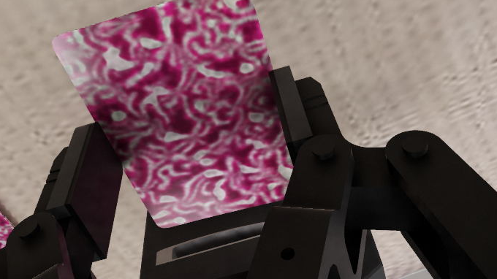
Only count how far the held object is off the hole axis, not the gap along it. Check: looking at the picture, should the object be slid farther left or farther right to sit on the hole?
Farther right
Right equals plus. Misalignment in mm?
-2 mm
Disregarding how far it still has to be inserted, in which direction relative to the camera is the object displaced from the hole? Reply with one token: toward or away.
toward
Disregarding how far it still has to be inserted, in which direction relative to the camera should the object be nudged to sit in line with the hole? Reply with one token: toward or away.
away
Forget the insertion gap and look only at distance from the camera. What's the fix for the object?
Move it away from the camera.
